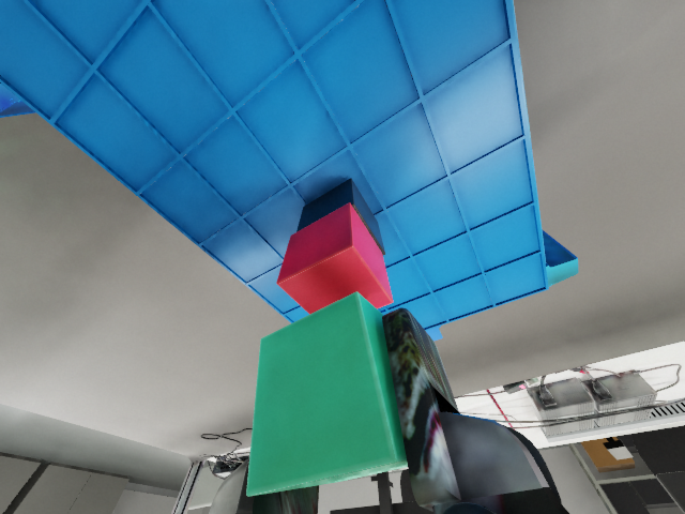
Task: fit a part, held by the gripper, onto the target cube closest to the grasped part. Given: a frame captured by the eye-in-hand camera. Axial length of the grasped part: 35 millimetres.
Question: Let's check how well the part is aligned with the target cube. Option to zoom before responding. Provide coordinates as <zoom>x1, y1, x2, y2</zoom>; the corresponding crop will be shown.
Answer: <zoom>130, 114, 530, 514</zoom>
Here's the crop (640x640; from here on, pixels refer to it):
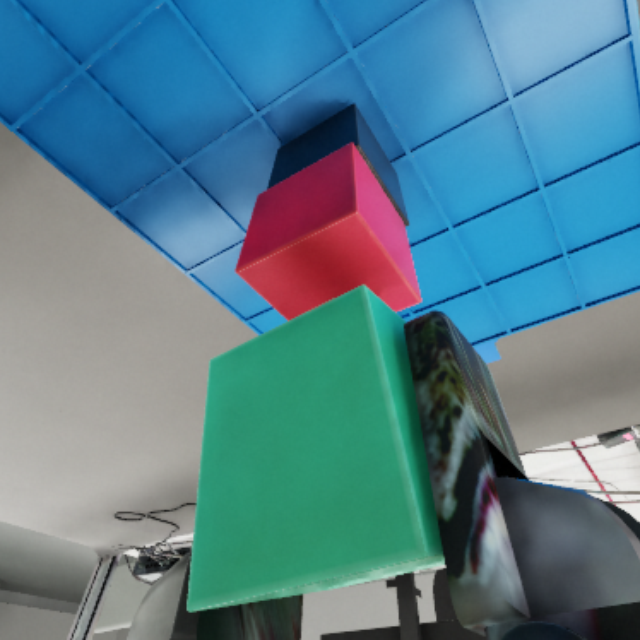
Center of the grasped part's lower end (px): (333, 354)
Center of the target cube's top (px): (331, 287)
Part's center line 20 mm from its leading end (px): (348, 462)
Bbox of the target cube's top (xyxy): [232, 209, 423, 345]
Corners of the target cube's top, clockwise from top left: (232, 271), (357, 209), (423, 303), (312, 345)
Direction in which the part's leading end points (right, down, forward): [-0.15, -0.71, 0.69]
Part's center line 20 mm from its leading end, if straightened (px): (332, 458)
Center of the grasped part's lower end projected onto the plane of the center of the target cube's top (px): (334, 281)

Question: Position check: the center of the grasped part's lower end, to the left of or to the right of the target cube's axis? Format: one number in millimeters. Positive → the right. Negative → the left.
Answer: 0.6

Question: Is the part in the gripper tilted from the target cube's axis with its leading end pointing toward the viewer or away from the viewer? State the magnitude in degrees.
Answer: 8 degrees toward

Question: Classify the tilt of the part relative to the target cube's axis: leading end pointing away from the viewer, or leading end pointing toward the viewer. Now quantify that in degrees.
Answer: 8 degrees toward

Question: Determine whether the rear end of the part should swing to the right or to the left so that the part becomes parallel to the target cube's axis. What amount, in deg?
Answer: 8 degrees left

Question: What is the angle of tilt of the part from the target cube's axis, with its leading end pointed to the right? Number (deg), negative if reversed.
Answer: -8

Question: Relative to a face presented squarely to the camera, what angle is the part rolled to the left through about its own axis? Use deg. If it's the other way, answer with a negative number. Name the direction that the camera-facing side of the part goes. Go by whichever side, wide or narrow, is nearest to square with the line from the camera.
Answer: 30

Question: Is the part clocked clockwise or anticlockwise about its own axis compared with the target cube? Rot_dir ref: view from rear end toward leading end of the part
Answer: Anticlockwise

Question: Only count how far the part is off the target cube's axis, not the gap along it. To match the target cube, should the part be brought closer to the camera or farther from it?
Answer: Farther

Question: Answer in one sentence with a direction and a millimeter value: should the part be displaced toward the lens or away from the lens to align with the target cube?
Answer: It should be displaced 2.2 mm away from the lens.
